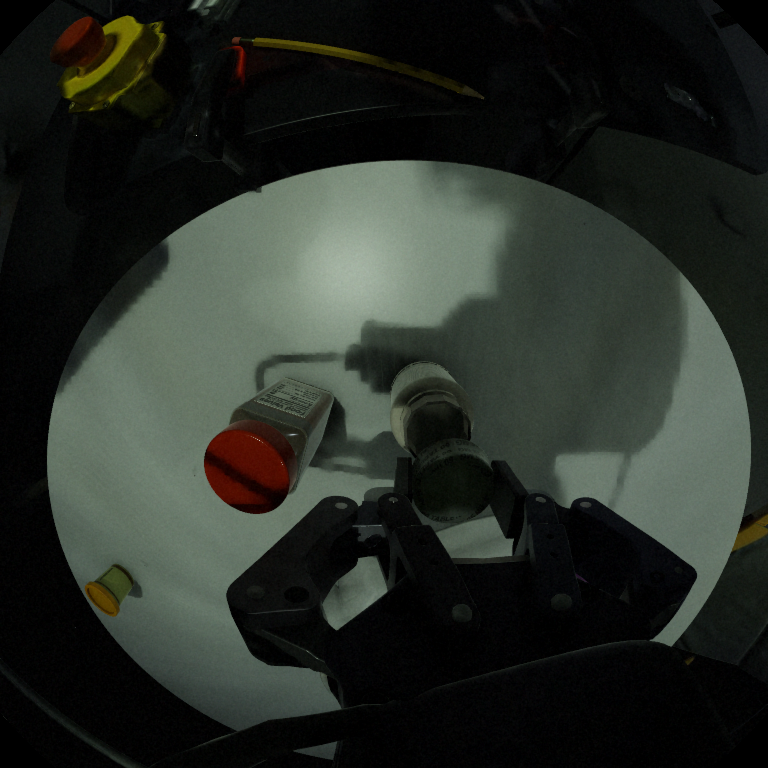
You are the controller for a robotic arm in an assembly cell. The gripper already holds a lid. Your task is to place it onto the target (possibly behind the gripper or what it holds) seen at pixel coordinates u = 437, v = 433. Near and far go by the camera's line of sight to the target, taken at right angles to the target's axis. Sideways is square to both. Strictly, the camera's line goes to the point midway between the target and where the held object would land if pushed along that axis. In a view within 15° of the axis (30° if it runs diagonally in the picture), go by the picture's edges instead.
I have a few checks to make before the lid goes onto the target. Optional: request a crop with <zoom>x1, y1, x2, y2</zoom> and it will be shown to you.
<zoom>360, 340, 570, 550</zoom>
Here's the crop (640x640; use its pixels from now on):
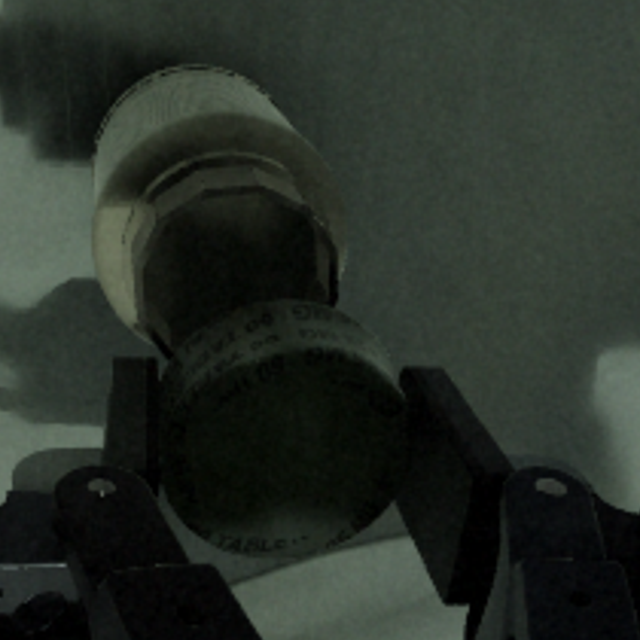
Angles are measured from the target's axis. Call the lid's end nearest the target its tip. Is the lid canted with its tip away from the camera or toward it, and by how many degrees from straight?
Tip toward the camera, 4°
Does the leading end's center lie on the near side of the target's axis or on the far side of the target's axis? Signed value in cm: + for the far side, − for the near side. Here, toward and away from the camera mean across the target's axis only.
2.0
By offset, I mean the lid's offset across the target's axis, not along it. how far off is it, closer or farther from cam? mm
farther, 20 mm
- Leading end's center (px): (276, 409)
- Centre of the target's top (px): (237, 285)
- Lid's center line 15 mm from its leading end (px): (289, 463)
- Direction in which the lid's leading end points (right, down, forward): [0.04, -0.30, 0.95]
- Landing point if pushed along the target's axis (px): (270, 390)
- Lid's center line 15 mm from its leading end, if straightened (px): (292, 455)
